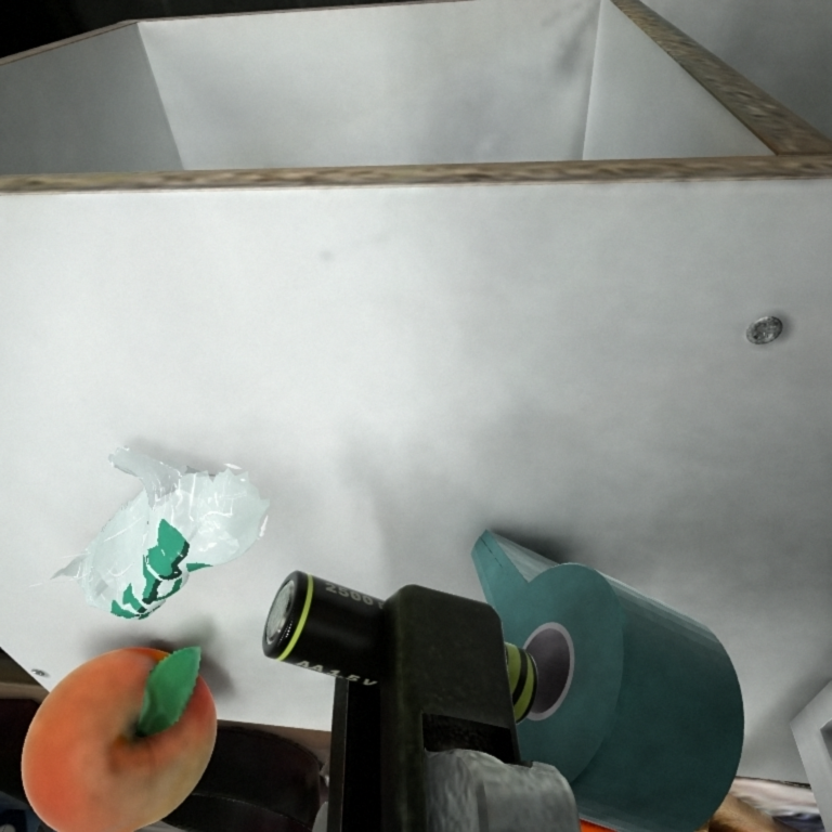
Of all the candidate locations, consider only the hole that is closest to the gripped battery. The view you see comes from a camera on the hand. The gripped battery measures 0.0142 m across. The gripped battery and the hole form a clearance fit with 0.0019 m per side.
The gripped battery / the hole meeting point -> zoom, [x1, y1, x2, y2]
[300, 352, 780, 832]
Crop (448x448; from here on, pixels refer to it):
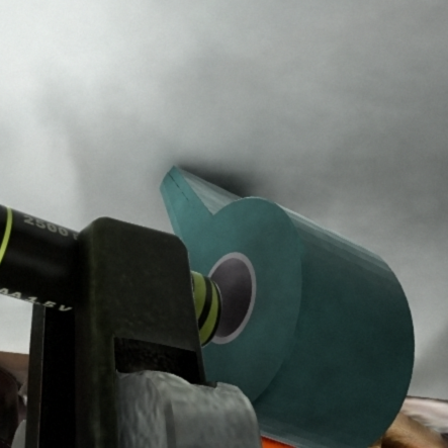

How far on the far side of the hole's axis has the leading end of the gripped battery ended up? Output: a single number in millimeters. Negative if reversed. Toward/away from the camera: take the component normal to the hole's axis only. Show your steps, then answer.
Leading end at (205, 313), hole at (226, 296)
Gap along the axis ≈ 12.3 mm
Pushed straight in, it lands at (252, 332)
Its miss has a component of 35.0 px nearer to the camera
Scale that way ≈ 2.82 px/mm
Offset = 35.0 / 2.82 = 12.4 mm
Answer: -12.4

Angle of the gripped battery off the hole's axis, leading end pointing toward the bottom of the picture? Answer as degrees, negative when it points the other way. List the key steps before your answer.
Leading end at (205, 313)
30 mm back along its center line: (81, 273)
If it were straight, that would be at (80, 262)
The difference has a component of 9.2 px toward the bottom of the picture
At about 5.59 px/mm, that's 9.2 / 5.59 = 1.6 mm
Its tail end leans asin(1.6 / 30) = 3° that way, so its leading end points toward the top of the picture
Answer: -3

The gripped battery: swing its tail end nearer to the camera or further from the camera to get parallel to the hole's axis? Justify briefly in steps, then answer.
Leading end at (205, 313)
30 mm back along its center line: (81, 273)
If it were straight, that would be at (80, 262)
The difference has a component of 4.4 px nearer to the camera
At about 1.89 px/mm, that's 4.4 / 1.89 = 2.3 mm
Its tail end leans asin(2.3 / 30) = 4° that way, so its leading end points further from the camera
Answer: further

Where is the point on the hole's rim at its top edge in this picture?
(237, 258)

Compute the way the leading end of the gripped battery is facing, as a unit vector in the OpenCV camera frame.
[0.85, 0.41, 0.34]

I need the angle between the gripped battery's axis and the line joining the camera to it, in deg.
52°
